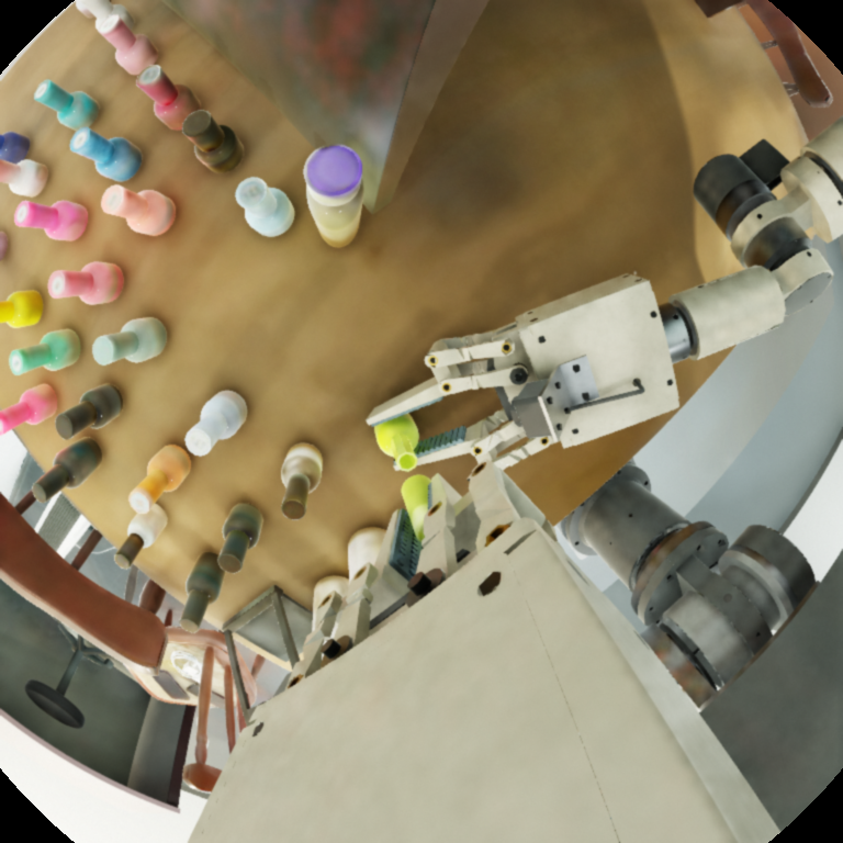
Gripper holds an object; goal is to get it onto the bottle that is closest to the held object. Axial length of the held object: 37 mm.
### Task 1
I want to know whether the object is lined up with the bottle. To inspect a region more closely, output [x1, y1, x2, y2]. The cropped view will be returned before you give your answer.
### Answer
[360, 420, 470, 530]
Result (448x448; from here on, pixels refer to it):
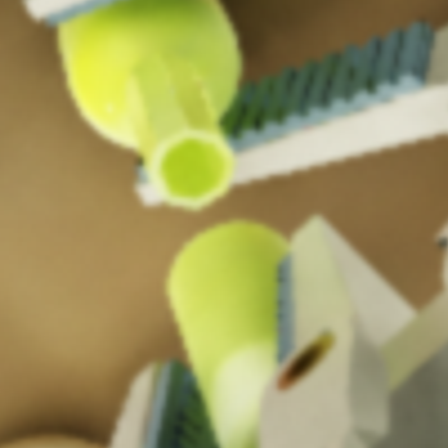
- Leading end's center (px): [232, 277]
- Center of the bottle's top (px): [192, 169]
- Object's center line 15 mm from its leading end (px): [260, 342]
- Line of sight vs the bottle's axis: 26.3°
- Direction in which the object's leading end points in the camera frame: [-0.23, -0.36, 0.90]
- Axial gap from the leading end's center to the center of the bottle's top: 33 mm
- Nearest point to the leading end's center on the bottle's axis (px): [233, 279]
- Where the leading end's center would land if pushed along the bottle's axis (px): [192, 167]
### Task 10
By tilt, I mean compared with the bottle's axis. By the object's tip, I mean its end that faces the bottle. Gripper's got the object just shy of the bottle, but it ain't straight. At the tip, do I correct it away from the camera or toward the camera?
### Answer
Away
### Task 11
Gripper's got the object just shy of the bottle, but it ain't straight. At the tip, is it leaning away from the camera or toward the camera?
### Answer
Toward
